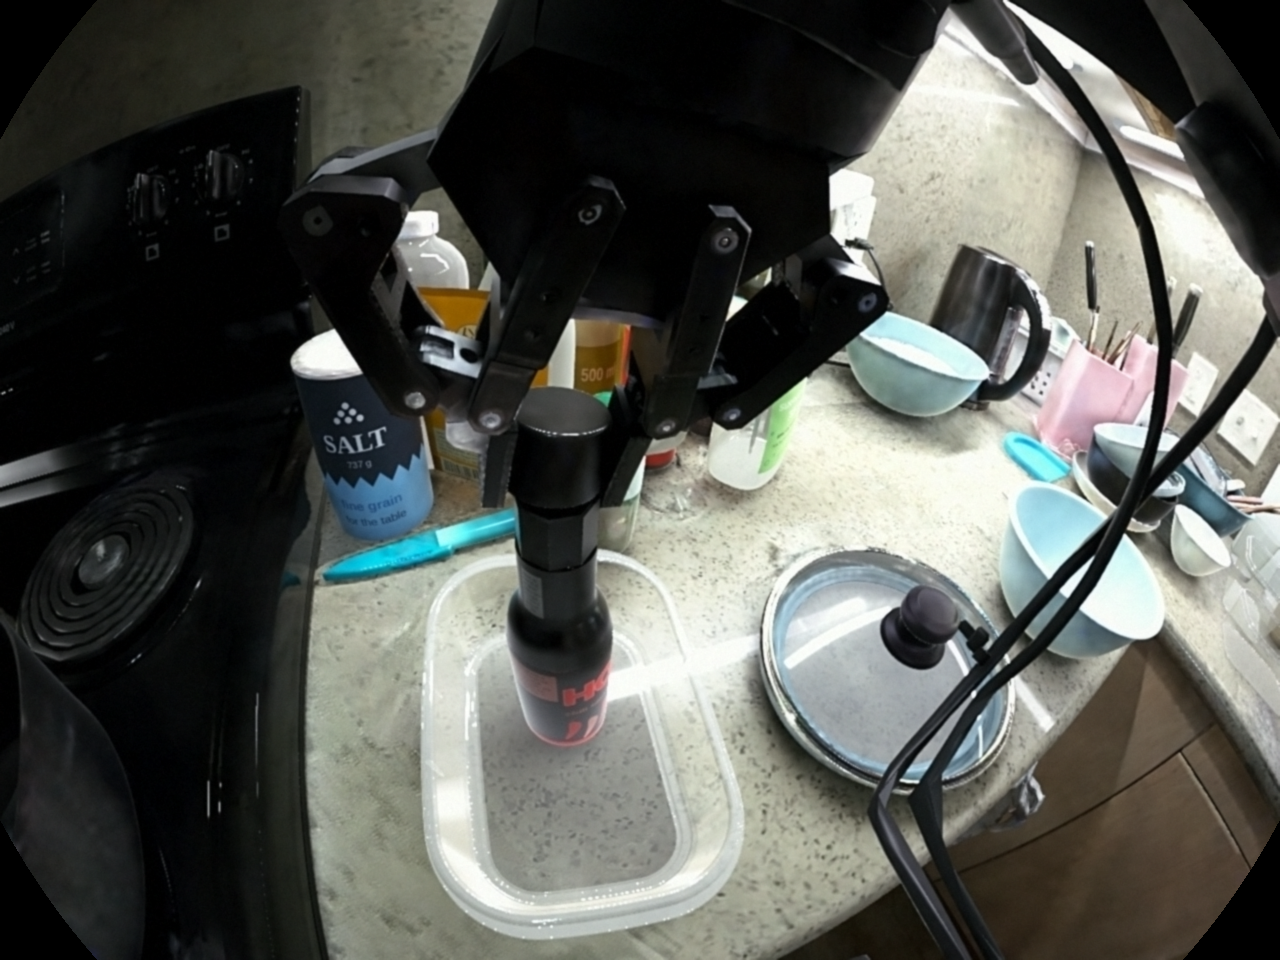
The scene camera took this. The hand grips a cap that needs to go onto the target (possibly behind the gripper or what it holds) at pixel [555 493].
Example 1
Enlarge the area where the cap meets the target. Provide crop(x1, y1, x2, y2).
crop(470, 380, 650, 560)
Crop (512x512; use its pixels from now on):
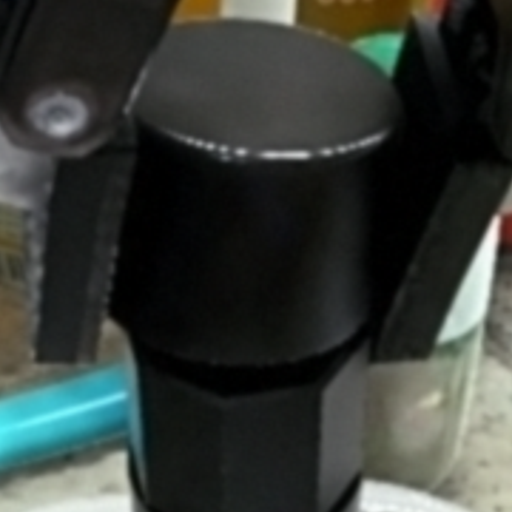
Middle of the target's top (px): (243, 321)
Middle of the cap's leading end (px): (230, 274)
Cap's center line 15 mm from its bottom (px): (246, 163)
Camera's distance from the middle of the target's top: 16.4 cm
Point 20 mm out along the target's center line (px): (244, 176)
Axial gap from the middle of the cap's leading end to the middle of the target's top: 3 mm
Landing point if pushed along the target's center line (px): (230, 296)

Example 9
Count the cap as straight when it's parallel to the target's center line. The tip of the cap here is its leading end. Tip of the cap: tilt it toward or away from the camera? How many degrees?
Away, 2°

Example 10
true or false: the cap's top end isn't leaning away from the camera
false

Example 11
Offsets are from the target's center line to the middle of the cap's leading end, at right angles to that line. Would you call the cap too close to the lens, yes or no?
No

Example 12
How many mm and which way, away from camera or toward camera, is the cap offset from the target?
5 mm away from the camera.

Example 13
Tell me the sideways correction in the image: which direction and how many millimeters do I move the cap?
Right, 2 mm

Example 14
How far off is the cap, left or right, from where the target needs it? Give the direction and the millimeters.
2 mm left
